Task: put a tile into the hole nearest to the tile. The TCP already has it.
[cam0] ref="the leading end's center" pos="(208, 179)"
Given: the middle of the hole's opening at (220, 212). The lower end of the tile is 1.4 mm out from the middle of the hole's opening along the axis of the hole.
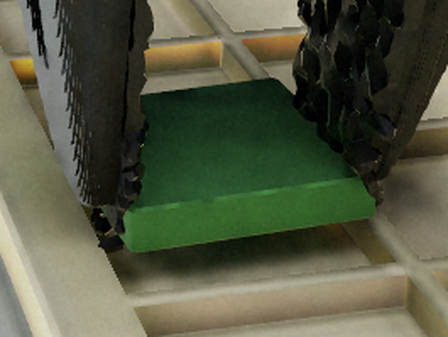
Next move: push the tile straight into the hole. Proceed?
Not yet. Turn the tile 4 degrees clockwise, as seen from its rear end. Move the tile 0.0014 m to the right and 0.0045 m nearer to the camera. Then guide it straight in.

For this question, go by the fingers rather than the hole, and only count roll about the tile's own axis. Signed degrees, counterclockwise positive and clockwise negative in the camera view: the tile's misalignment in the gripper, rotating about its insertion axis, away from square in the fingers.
5°

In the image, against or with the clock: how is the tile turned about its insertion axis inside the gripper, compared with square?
against the clock

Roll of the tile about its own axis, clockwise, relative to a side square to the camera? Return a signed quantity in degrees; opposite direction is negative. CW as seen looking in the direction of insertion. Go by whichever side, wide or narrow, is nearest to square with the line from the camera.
-22

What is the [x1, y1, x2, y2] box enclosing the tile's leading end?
[54, 114, 377, 255]

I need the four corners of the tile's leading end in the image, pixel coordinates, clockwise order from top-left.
(54, 144), (275, 114), (377, 218), (130, 255)

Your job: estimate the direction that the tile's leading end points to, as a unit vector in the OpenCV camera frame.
[0.02, 0.93, 0.37]

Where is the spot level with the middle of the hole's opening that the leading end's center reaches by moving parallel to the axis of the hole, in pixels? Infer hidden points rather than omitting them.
(208, 191)
